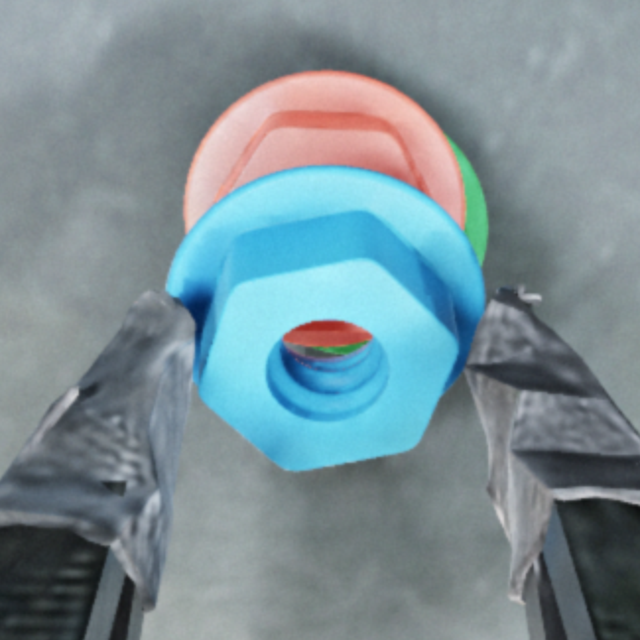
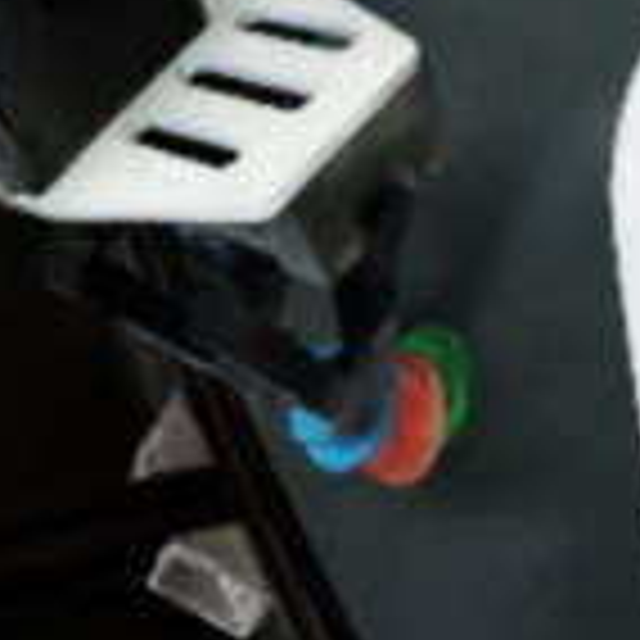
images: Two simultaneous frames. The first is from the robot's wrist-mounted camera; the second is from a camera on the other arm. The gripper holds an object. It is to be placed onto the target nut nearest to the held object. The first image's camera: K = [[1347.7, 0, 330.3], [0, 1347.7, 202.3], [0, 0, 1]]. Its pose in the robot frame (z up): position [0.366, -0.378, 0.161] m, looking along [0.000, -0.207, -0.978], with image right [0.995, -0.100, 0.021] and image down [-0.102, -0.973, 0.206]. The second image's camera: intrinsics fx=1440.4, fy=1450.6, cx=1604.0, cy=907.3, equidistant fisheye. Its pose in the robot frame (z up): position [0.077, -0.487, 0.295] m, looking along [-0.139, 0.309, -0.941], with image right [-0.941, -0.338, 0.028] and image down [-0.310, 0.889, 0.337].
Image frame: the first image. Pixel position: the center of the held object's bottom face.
[325, 303]
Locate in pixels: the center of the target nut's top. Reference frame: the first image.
[326, 232]
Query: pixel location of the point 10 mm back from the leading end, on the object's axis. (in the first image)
[327, 356]
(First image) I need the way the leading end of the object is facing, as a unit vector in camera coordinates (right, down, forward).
[-0.02, -0.47, 0.88]
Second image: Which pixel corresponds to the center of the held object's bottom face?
[353, 402]
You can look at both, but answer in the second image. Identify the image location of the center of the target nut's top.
[370, 422]
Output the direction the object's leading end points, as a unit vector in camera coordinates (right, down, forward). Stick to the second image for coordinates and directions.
[-0.14, -0.09, 0.99]
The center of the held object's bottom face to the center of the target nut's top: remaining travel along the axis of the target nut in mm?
8.7 mm
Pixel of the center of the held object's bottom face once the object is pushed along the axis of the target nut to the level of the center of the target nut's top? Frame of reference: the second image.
[376, 400]
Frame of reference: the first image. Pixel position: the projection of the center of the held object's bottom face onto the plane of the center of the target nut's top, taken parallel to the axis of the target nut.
[323, 282]
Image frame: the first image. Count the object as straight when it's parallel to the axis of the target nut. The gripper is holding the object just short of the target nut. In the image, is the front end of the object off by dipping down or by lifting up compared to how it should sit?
up
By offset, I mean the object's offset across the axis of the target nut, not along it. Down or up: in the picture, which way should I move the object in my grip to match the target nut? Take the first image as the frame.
up
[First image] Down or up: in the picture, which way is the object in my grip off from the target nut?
down
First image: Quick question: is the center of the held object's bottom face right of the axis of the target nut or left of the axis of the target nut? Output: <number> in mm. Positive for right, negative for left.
-0.3
